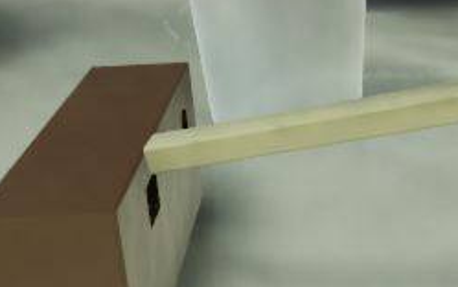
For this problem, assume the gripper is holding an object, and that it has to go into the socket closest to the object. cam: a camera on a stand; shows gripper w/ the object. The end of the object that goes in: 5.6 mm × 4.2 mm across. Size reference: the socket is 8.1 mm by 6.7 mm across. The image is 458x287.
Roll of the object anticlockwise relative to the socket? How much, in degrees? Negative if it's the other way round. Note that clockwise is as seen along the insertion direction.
2
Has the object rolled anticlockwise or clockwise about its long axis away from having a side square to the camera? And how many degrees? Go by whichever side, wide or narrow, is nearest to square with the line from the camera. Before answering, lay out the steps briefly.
Across its leading end, its midline runs from x=148, y=141 to x=156, y=167
Square to the camera, that would run from x=150, y=139 to x=155, y=168
So it's rolled about 22° anticlockwise
=> anticlockwise, 22 degrees
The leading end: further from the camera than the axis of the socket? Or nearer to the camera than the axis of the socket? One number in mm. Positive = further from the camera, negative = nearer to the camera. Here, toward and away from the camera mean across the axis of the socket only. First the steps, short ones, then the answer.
Leading end at x=152, y=154, socket at x=153, y=198
Gap along the axis ≈ 1.8 mm
Pushed straight in, it lands at x=140, y=154
Its miss has a component of 10.9 px nearer to the camera
Scale that way ≈ 1.46 px/mm
Offset = 10.9 / 1.46 = 7.5 mm
=> -7.5
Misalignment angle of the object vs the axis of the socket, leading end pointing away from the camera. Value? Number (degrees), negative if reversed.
10
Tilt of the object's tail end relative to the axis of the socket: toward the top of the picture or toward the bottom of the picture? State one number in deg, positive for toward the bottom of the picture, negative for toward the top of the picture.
-6
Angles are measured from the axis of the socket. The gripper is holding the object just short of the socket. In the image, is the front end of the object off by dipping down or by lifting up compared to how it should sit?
down
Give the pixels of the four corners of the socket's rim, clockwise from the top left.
x=155, y=167, x=160, y=206, x=151, y=229, x=145, y=189
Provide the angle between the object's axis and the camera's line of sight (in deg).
68 degrees
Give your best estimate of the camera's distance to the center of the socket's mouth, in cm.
14.5 cm
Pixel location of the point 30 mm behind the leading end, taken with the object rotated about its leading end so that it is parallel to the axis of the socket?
x=359, y=144
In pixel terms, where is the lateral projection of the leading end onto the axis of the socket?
x=164, y=197
